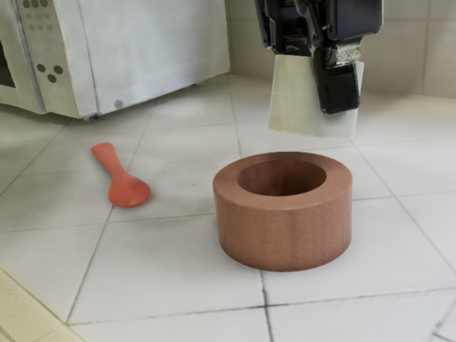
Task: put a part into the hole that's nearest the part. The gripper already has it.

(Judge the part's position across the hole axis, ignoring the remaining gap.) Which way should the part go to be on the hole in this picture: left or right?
left
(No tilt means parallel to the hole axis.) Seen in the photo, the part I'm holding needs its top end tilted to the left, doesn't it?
Yes
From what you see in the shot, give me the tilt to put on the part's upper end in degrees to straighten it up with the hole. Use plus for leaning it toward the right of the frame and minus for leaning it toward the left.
-9°
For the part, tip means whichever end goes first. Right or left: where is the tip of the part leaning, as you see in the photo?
left
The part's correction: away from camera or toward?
Toward the camera.
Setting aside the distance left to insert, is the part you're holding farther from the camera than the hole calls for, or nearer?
Farther
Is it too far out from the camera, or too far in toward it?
Too far out from the camera, 21 mm.
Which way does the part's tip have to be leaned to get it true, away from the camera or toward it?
Away
